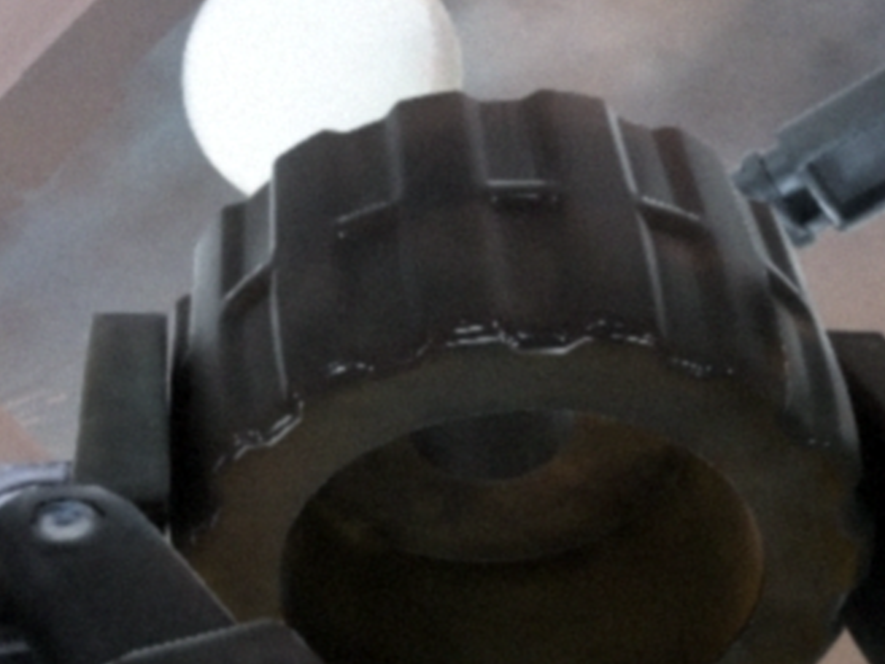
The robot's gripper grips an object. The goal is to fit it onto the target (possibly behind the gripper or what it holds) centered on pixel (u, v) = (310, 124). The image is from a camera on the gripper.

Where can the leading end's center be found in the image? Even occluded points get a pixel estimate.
[478, 340]

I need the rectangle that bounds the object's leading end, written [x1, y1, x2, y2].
[173, 81, 800, 548]

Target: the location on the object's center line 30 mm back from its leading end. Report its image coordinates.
[513, 571]

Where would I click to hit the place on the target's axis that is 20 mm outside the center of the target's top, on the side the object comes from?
[295, 186]

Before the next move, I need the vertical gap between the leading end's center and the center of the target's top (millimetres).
39.8 mm

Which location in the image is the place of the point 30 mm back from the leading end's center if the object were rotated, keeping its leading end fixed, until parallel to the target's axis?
[481, 506]

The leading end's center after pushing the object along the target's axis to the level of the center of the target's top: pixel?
[475, 188]

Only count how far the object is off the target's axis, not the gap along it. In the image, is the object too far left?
No

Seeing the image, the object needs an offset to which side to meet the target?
The left

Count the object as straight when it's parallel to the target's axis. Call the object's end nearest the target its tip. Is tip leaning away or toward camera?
toward

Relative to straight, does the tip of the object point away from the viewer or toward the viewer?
toward

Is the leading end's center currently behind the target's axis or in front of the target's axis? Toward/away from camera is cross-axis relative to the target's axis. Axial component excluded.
behind

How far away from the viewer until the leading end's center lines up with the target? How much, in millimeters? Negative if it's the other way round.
-6.2

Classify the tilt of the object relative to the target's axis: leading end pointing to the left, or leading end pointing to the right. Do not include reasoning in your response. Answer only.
left

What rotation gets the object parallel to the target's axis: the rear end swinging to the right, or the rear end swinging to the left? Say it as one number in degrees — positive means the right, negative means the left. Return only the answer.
-6.6
